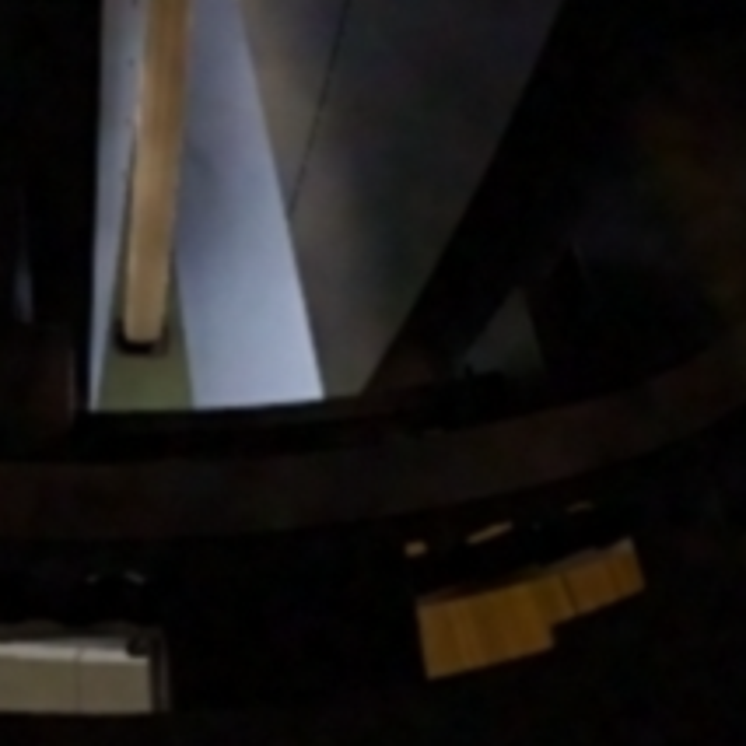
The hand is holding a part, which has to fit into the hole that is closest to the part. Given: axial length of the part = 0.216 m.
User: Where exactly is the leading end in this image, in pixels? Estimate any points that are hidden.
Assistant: [142, 329]
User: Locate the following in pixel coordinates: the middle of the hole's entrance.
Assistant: [140, 337]
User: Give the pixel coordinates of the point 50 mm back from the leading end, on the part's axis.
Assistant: [156, 170]
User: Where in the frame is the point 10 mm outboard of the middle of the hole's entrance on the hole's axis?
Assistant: [148, 305]
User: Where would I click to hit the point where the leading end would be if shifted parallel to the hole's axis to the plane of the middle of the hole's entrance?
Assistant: [141, 334]
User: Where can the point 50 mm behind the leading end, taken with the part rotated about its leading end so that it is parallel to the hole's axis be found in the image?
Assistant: [189, 140]
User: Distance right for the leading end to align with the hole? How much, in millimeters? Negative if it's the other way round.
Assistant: 0.0
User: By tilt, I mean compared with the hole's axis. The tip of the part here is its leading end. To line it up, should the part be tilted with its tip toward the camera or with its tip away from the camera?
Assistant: Tilt it 9° with its tip toward the camera.
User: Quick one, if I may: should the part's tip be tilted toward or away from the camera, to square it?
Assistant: Toward
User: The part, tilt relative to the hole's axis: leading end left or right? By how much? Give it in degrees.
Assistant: right, 4°
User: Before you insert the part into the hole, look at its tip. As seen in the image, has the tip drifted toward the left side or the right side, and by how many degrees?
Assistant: The right side, 4 degrees
